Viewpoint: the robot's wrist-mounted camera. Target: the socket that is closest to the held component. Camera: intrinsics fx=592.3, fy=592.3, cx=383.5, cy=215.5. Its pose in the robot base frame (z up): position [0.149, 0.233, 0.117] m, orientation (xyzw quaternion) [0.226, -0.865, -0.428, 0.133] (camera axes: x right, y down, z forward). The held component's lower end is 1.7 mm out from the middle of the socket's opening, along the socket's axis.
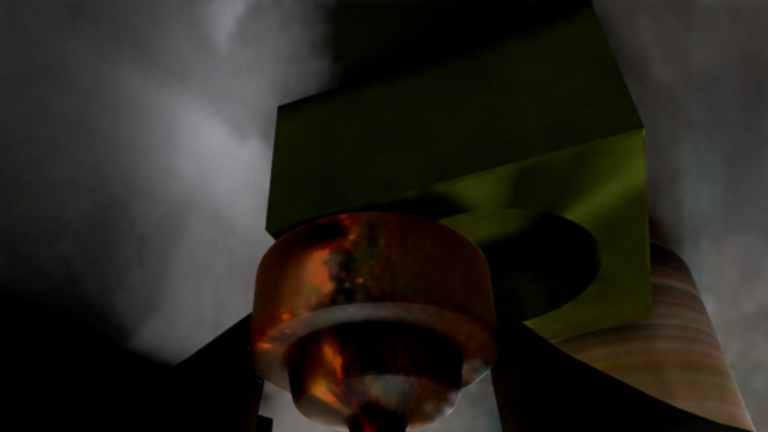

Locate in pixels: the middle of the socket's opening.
[483, 278]

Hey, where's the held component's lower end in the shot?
[373, 282]

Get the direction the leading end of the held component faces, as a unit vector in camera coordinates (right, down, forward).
[-0.03, -0.78, 0.62]

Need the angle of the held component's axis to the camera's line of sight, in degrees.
58

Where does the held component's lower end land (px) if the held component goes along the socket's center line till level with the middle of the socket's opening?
[373, 276]

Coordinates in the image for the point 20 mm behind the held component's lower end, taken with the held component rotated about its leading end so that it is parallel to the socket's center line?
[375, 358]

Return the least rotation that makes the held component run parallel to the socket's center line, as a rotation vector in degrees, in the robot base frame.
[-1, -1, 0]

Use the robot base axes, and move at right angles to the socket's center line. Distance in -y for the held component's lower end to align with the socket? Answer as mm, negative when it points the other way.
11.9

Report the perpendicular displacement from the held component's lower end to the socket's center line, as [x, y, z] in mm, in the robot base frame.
[-25.8, -11.9, 0.0]

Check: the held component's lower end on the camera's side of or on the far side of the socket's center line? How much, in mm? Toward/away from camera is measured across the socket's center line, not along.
5.9 mm to the camera's side

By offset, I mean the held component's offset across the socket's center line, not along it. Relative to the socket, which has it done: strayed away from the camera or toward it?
toward

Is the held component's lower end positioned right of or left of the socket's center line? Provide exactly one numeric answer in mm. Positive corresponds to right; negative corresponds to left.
-27.7

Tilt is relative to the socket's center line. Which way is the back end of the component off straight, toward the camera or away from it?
Toward the camera, by 2°.

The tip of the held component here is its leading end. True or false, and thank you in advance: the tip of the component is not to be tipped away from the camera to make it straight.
True

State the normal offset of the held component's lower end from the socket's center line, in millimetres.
28.4
